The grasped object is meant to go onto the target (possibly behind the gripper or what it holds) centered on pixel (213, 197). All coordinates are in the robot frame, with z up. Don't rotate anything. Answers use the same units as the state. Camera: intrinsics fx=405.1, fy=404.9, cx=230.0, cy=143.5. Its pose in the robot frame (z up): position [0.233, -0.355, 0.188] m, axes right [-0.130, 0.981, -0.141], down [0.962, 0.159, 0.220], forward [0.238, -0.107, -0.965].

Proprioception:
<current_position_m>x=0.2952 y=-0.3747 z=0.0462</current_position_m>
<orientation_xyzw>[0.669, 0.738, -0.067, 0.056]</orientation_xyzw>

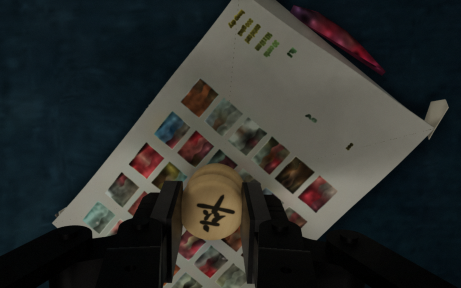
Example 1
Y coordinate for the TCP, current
-0.3747 m
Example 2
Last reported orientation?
[0.669, 0.738, -0.067, 0.056]
